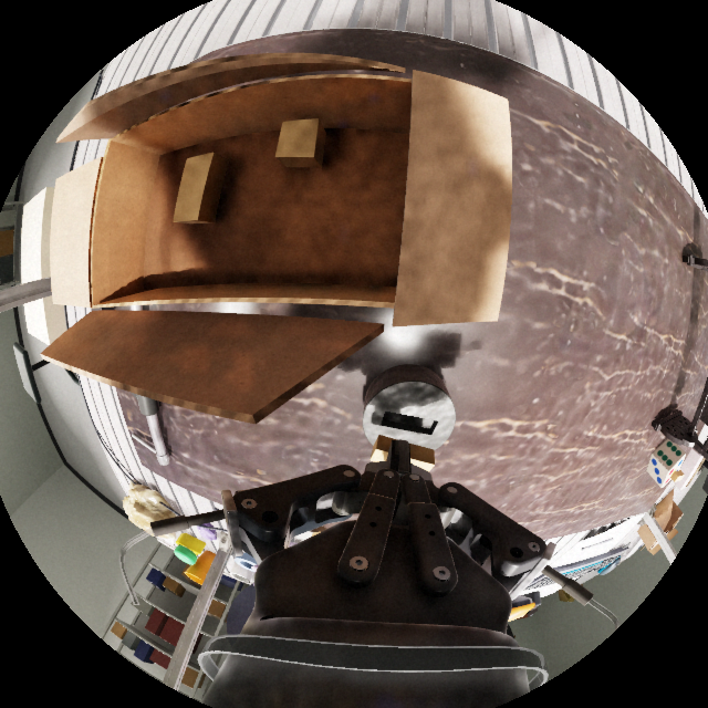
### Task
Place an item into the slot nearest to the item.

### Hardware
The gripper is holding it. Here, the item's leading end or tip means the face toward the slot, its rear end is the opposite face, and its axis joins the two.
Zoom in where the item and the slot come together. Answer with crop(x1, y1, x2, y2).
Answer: crop(320, 390, 450, 520)
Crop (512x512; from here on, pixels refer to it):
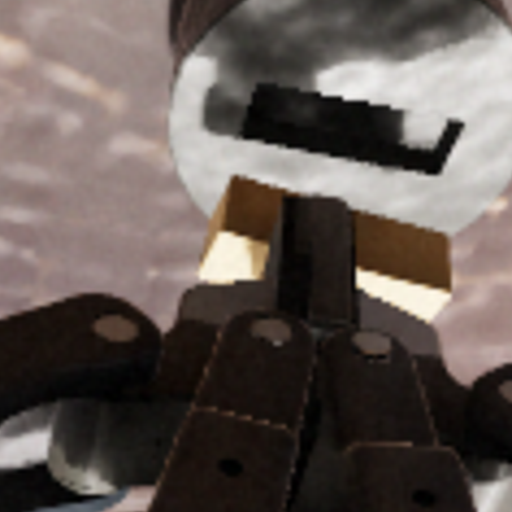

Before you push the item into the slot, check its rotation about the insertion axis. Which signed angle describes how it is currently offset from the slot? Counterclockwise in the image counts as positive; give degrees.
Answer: -3°

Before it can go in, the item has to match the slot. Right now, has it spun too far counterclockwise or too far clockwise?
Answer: clockwise

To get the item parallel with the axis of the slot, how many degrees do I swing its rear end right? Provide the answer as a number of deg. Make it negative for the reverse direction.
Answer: 6

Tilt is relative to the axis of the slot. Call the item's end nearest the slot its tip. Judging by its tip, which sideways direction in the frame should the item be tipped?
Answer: Left

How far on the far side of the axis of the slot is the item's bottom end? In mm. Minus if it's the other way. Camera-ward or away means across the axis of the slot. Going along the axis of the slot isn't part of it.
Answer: 4.4

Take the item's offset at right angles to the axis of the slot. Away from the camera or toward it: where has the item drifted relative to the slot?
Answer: Away from it

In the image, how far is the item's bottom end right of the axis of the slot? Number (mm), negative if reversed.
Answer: -6.2
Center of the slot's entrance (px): (353, 130)
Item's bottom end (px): (329, 227)
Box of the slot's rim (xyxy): [237, 79, 467, 177]
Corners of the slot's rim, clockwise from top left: (255, 79), (467, 121), (443, 177), (237, 138)
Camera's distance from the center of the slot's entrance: 20.5 cm
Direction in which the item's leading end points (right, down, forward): [0.21, -0.41, 0.89]
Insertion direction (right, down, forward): [0.11, -0.34, 0.93]
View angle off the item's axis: 44°
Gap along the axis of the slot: 23.1 mm
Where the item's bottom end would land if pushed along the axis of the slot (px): (323, 152)
